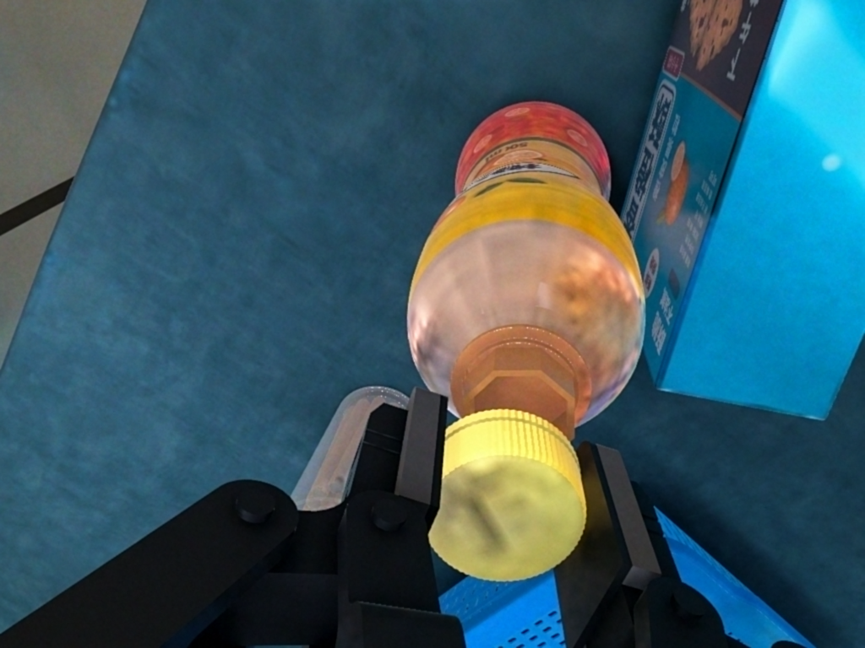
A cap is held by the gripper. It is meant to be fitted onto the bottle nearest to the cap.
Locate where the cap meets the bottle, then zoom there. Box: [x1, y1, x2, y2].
[360, 330, 610, 580]
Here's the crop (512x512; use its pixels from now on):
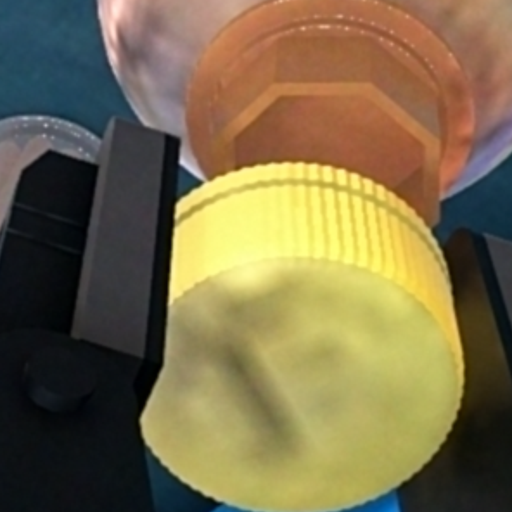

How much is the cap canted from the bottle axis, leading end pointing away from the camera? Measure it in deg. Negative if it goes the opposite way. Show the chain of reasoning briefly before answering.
If it were straight, the cap would be seen about 37° from end-on
It's seen about 36° from end-on
Its back end leans 37 - 36 = 1° towards the camera, so its leading end points away from the camera
Answer: 1

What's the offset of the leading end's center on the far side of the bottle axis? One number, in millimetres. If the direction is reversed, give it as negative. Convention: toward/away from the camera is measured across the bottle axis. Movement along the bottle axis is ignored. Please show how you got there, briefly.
Leading end at (288, 298), bottle at (325, 182)
Gap along the axis ≈ 15.1 mm
Pushed straight on, it lands at (293, 208)
Its miss has a component of 28.2 px away from the camera
Scale that way ≈ 8.09 px/mm
Offset = 28.2 / 8.09 = 3.5 mm
Answer: 3.5

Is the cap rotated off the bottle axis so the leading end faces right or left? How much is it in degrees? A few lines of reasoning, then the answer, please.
Leading end at (288, 298)
10 mm back along its center line: (294, 365)
If it were straight, that would be at (284, 367)
The difference has a component of 9.5 px right
At about 11.22 px/mm, that's 9.5 / 11.22 = 0.8 mm
Its back end leans asin(0.8 / 10) = 5° that way, so its leading end points left
Answer: left, 5 deg

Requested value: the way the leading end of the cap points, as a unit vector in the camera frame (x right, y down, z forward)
[0.03, -0.41, 0.91]

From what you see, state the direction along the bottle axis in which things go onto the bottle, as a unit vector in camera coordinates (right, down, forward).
[0.12, -0.43, 0.89]

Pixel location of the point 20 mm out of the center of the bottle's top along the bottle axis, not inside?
(322, 302)
